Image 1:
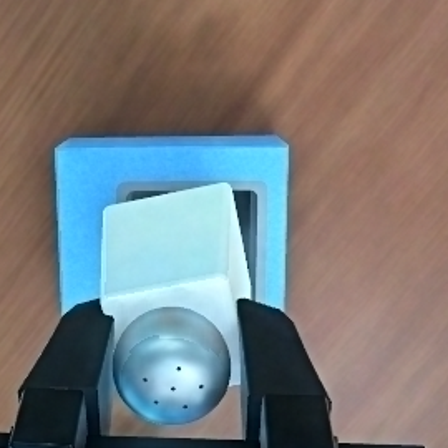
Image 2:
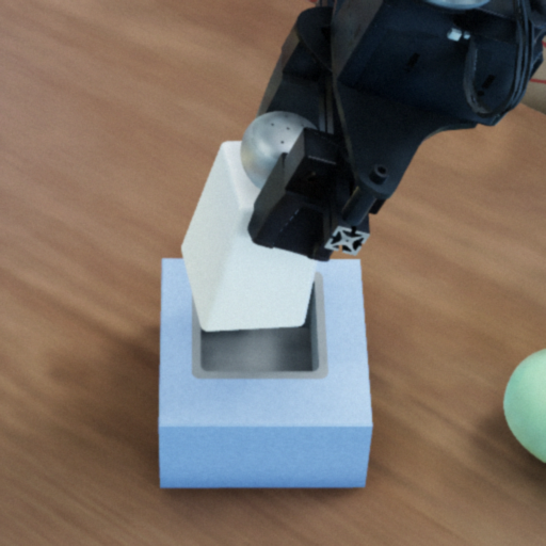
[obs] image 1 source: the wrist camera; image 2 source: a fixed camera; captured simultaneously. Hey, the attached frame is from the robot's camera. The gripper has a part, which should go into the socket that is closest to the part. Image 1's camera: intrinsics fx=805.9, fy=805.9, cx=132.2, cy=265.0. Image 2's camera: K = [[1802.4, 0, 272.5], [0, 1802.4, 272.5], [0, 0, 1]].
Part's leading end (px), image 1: (178, 249)
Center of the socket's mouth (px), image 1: (191, 251)
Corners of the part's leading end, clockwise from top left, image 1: (102, 205), (230, 179), (251, 290), (130, 313)
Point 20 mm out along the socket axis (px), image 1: (192, 267)
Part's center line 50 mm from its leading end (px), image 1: (176, 332)
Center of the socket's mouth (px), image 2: (258, 323)
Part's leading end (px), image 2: (241, 286)
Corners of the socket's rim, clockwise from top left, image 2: (200, 277), (314, 277), (319, 371), (200, 371)
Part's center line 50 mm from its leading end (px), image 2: (272, 183)
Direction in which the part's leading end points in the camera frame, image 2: [-0.20, 0.64, 0.74]
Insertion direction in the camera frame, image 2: [-0.03, 0.65, 0.76]
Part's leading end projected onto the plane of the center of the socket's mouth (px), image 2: (240, 332)
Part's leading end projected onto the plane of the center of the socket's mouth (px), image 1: (178, 232)
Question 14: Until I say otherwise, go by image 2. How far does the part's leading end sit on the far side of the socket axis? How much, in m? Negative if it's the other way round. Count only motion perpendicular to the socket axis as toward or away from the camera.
-0.0043
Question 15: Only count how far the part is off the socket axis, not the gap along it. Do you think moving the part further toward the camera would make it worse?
Yes
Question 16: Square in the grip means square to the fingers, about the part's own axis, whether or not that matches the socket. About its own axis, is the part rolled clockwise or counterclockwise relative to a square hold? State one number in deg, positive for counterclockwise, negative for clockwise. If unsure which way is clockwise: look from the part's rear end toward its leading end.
+12
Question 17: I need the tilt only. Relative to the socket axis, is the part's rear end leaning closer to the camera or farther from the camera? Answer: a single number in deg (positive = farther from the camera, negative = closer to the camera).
0
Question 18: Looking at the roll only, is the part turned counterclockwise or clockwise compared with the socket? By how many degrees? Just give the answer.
Counterclockwise, 12°
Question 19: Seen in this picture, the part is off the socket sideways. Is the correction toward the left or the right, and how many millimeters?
Toward the right, 6.2 mm
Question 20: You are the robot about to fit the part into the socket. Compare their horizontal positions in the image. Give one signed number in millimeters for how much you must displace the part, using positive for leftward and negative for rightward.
-6.2 mm
